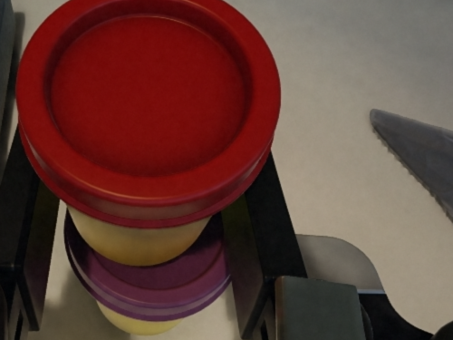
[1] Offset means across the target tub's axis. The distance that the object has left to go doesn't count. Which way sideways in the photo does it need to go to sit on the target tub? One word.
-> right
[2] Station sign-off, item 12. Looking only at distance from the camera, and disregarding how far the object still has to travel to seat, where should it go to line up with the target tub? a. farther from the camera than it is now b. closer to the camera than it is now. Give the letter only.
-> b
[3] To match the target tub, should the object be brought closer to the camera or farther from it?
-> Closer
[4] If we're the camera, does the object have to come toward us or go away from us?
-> toward us
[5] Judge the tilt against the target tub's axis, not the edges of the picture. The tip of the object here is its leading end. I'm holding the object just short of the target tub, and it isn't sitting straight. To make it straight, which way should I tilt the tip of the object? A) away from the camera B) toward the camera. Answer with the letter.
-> B
